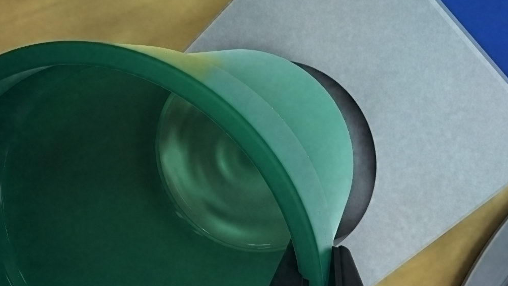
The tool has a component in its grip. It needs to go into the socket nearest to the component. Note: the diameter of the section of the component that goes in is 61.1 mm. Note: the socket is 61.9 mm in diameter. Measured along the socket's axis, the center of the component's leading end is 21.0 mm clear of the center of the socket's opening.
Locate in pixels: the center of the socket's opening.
(277, 162)

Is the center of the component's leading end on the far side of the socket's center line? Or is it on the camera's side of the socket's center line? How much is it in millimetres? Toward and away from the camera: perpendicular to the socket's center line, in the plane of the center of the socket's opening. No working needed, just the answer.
Camera's side, 2.1 mm

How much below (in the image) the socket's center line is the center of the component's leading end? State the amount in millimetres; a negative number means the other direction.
-4.3

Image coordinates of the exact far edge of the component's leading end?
(166, 185)

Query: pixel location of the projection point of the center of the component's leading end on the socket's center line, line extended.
(249, 172)

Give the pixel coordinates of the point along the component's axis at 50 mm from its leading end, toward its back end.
(172, 215)

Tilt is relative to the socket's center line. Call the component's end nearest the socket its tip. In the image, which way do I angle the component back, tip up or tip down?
Tip down

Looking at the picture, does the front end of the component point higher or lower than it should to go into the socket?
higher

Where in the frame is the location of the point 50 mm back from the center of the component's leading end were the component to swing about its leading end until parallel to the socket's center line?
(153, 185)

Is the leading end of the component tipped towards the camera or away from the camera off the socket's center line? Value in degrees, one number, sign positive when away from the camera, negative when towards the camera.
+2

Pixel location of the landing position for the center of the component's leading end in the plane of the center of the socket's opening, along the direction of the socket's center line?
(278, 147)
